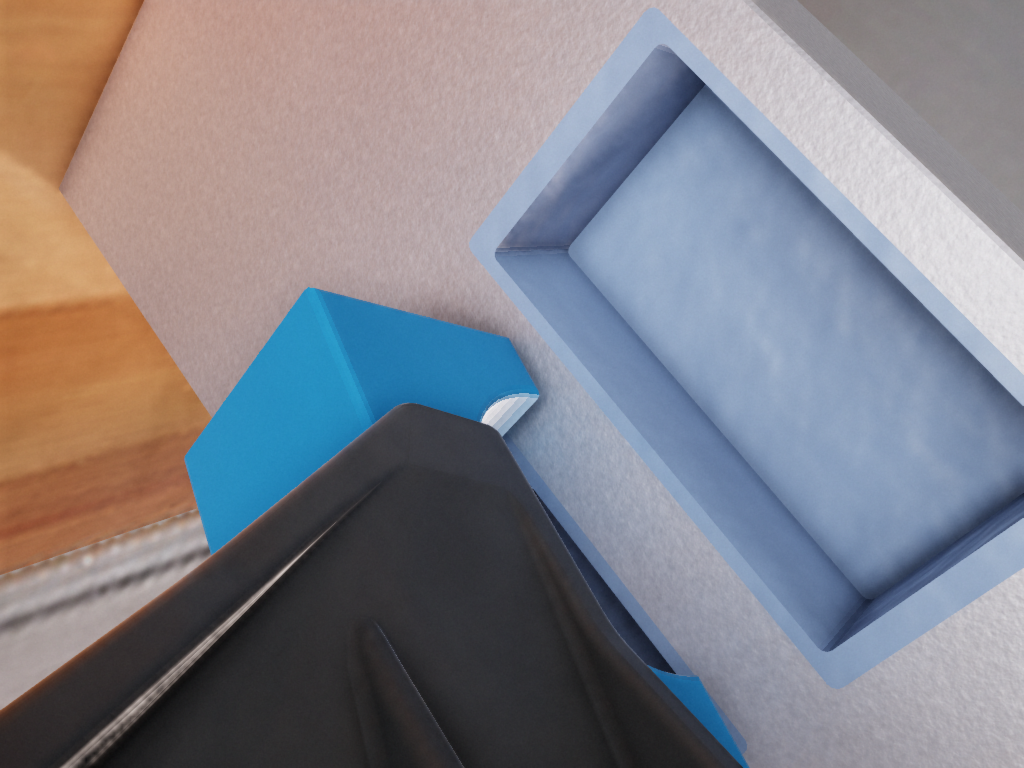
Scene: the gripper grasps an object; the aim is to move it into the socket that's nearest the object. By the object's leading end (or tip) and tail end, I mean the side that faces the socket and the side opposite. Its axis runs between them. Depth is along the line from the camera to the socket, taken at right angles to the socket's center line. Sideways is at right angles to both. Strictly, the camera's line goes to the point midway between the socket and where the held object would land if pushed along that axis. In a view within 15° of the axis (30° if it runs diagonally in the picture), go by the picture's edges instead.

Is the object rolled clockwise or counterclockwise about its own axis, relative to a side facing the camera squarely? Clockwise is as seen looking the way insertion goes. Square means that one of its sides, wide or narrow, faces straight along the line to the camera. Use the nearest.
counterclockwise
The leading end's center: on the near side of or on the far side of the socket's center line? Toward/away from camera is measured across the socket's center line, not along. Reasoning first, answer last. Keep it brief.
Leading end at [533, 598], socket at [486, 593]
Gap along the axis ≈ 10.7 mm
Pushed straight in, it lands at [578, 572]
Its miss has a component of 91.7 px to the near side
Scale that way ≈ 5.99 px/mm
Offset = 91.7 / 5.99 = 15.3 mm
Final answer: near side
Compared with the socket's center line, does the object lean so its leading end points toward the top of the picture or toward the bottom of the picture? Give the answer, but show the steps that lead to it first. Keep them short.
Leading end at [533, 598]
10 mm back along its center line: [472, 599]
If it were straight, that would be at [483, 627]
The difference has a component of 29.8 px toward the top of the picture
At about 9.25 px/mm, that's 29.8 / 9.25 = 3.2 mm
Its tail end leans asin(3.2 / 10) = 19° that way, so its leading end points toward the bottom of the picture
Final answer: down
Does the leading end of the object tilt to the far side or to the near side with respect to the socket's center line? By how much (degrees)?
1° to the near side
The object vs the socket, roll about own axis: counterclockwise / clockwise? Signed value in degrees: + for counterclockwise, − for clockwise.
1
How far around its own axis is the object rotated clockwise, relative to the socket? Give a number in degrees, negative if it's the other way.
-1
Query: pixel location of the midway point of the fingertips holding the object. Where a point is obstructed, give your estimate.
[354, 523]
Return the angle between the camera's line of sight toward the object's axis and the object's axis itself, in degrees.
43
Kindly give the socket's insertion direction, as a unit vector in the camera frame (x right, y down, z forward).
[0.56, -0.13, 0.82]
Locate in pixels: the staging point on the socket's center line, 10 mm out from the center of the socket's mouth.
[440, 617]
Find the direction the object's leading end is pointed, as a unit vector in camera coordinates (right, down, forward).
[0.69, 0.14, 0.71]
